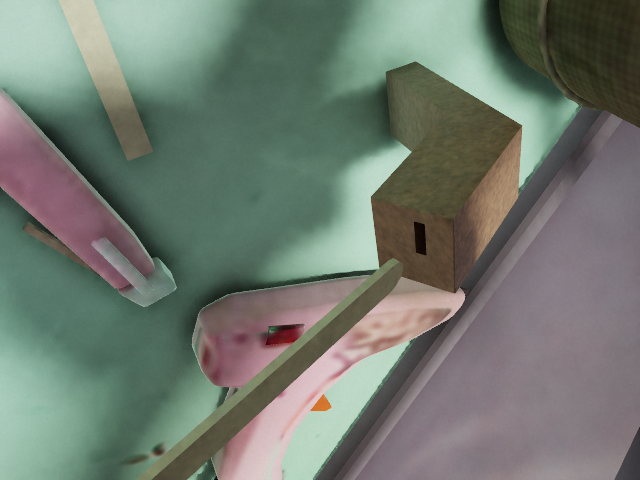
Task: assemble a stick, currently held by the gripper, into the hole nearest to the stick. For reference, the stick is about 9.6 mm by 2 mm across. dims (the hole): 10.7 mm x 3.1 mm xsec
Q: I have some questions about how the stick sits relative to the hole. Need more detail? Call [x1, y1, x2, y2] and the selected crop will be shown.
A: [270, 200, 480, 410]
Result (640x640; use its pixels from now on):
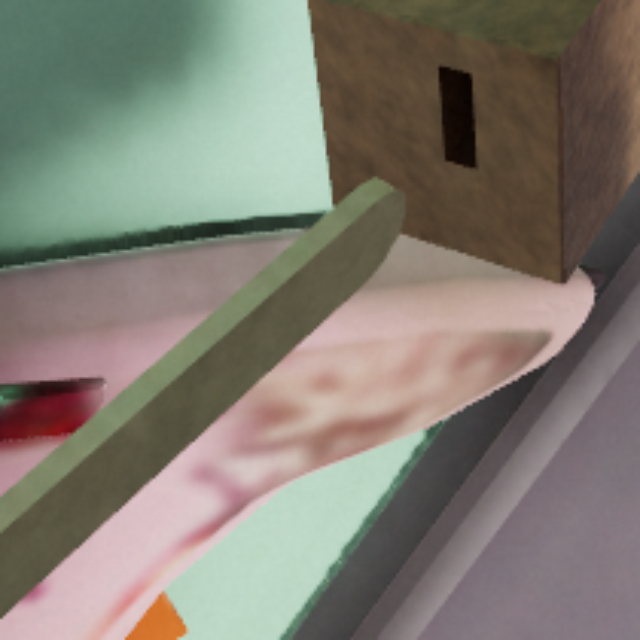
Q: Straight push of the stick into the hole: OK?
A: No. Tilt the stick's back end 8 degrees to the right, pivoting on its leading end. Roll it 10 degrees anticlockwise, as seen from its back end. Shift the stick 2.4 mm further from the camera. Then guide it straight in.
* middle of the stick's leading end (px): (396, 205)
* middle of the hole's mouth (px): (457, 118)
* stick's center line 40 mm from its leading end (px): (58, 507)
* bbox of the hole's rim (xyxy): [438, 64, 477, 169]
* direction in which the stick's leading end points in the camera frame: [0.65, -0.49, 0.58]
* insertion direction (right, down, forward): [0.55, -0.59, 0.59]
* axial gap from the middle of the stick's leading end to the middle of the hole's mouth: 13.7 mm
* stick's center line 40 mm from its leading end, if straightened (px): (117, 568)
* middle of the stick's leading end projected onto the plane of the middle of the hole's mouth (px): (472, 105)
